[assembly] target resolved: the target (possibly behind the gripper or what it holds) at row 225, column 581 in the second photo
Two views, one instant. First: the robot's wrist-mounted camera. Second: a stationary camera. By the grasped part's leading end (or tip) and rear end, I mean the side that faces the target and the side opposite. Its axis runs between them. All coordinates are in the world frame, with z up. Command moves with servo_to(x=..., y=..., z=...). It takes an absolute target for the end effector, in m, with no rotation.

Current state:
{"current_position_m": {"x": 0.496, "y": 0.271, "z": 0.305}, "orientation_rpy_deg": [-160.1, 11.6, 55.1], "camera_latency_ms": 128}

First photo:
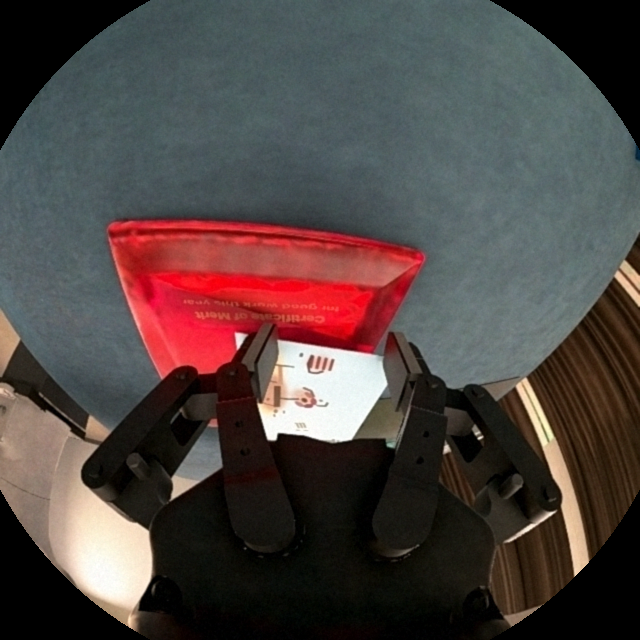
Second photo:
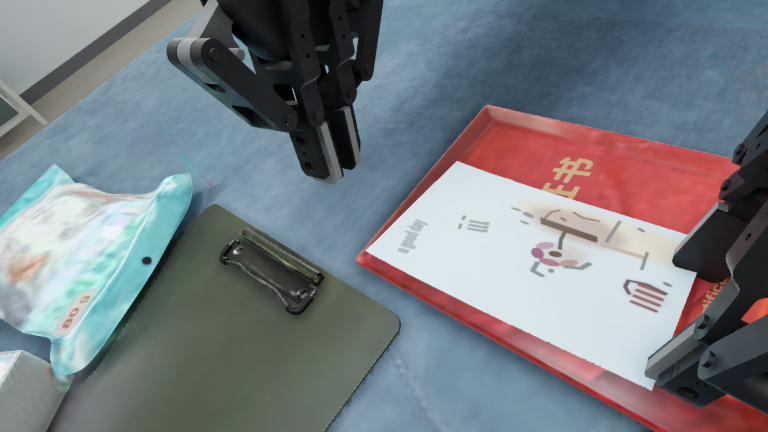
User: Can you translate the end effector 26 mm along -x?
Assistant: servo_to(x=0.470, y=0.271, z=0.305)
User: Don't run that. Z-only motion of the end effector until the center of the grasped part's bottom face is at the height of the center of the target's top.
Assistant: servo_to(x=0.496, y=0.271, z=0.290)
